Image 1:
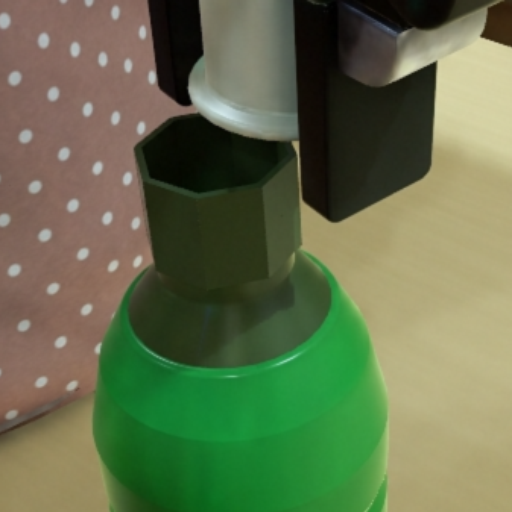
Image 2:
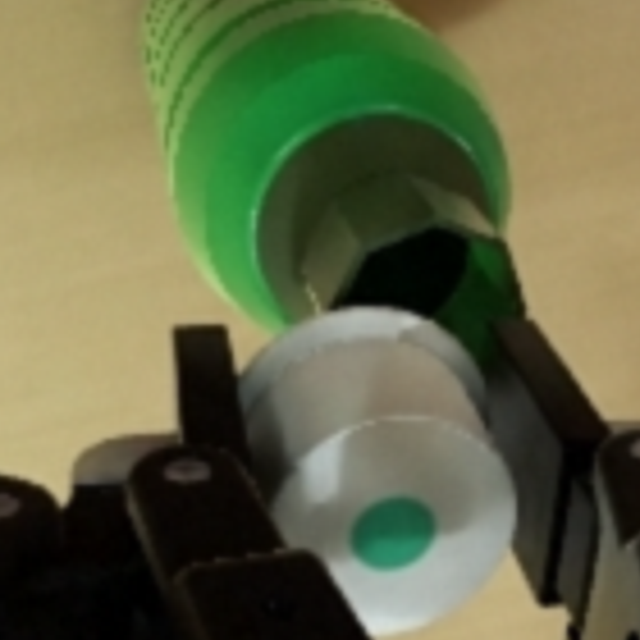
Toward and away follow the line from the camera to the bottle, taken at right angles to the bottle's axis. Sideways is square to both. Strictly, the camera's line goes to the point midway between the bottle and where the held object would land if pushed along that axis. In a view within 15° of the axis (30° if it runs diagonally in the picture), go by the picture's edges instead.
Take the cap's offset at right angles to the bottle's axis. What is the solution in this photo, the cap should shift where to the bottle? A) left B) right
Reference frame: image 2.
B

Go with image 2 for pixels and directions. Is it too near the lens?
No

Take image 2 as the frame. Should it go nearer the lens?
Yes

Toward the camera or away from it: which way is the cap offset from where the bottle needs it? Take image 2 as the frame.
Away
